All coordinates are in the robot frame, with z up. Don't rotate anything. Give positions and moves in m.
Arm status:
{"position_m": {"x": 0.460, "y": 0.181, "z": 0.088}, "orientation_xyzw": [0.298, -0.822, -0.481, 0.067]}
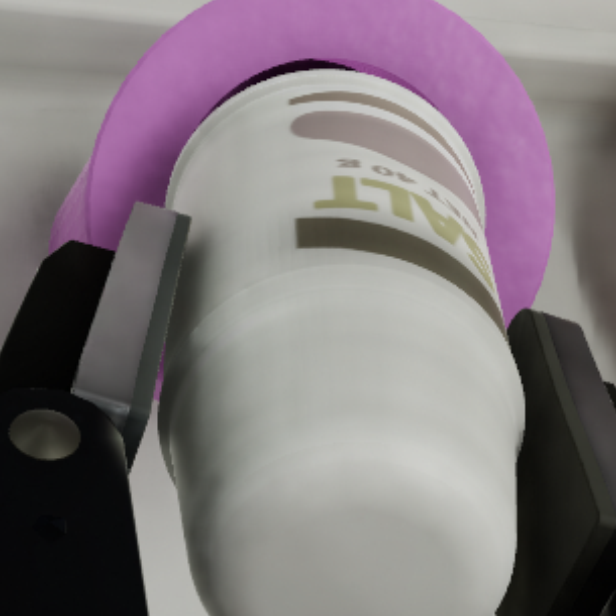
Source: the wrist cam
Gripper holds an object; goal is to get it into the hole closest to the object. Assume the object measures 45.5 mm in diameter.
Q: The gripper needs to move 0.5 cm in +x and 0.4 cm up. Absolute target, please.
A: {"x": 0.465, "y": 0.181, "z": 0.092}
